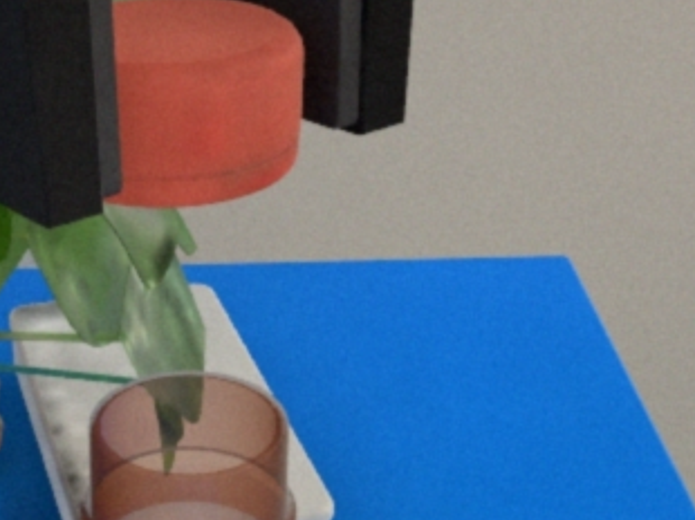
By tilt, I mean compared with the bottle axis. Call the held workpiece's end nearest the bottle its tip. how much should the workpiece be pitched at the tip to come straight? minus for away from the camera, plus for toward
-2°
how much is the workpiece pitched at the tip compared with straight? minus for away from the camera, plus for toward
+2°
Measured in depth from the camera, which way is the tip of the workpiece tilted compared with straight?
Toward the camera
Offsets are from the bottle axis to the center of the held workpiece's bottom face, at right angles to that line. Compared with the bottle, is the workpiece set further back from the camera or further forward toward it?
Further back
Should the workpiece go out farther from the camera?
No
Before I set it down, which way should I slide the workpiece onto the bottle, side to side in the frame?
Right
